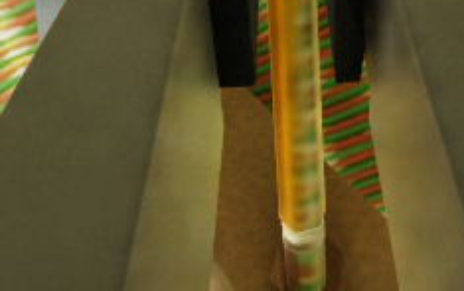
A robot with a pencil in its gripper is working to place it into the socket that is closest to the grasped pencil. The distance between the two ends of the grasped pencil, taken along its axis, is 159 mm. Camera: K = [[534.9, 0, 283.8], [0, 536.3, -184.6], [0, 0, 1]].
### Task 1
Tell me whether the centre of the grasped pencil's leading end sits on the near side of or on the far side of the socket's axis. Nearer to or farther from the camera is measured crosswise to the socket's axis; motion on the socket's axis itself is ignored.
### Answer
near side
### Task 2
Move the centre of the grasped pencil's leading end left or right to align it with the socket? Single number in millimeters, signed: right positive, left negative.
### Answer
0.4
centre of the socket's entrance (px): (307, 266)
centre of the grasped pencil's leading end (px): (306, 283)
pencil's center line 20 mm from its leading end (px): (301, 181)
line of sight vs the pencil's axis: 40 degrees
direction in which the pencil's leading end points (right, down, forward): [0.05, 0.99, 0.16]
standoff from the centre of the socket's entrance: 1.8 mm
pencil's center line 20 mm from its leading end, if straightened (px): (301, 186)
